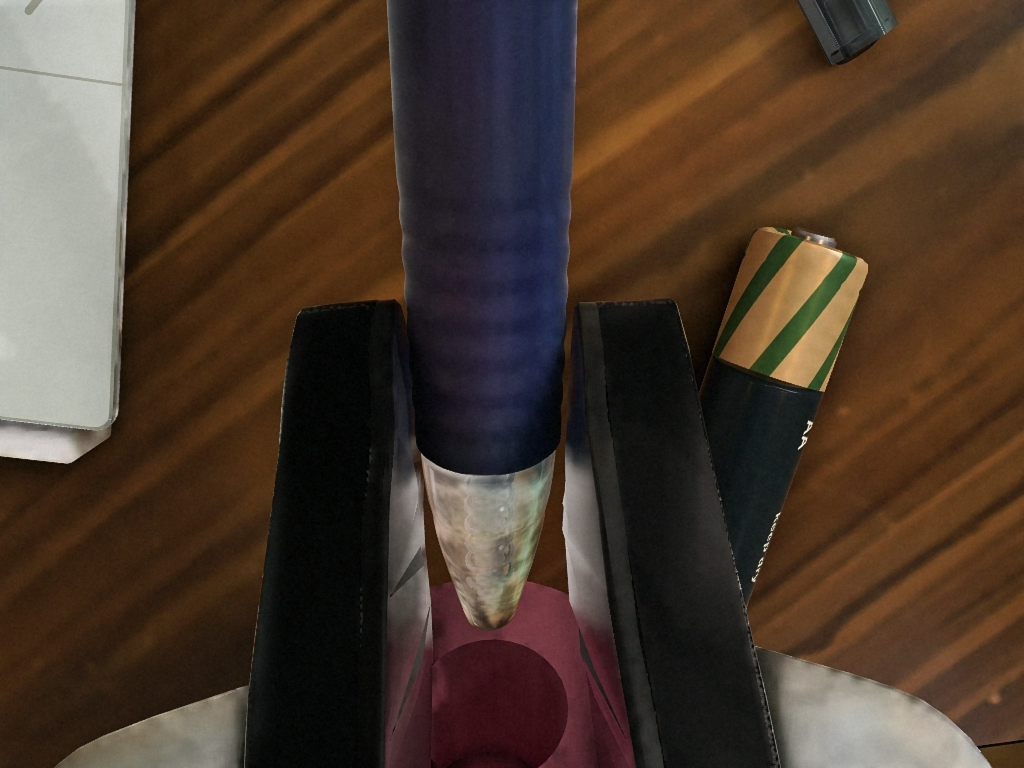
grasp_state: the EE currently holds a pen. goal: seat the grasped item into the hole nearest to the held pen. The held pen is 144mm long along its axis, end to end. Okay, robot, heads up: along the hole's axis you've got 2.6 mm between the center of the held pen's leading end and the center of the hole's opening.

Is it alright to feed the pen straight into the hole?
No. Swing the pen's tail end 5.1° closer to the camera, pivoting on its leading end. Move the pen 6.9 mm closer to the camera. Then slide it straight in.
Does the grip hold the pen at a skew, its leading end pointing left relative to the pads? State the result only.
Yes
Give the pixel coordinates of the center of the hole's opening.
x=491, y=706
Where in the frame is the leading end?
x=490, y=616
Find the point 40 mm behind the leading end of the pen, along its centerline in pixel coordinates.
x=483, y=150
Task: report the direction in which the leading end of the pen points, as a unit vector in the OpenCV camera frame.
[0.00, 0.85, 0.53]
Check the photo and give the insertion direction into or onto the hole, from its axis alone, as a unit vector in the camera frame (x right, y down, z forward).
[-0.03, 0.80, 0.60]
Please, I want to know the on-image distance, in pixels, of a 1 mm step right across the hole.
12.5
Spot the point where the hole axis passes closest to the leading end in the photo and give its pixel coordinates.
x=492, y=687
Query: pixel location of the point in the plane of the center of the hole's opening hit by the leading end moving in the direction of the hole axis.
x=490, y=636
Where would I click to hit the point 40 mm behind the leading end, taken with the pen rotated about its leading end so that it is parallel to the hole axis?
x=501, y=172
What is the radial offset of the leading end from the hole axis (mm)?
6.9 mm
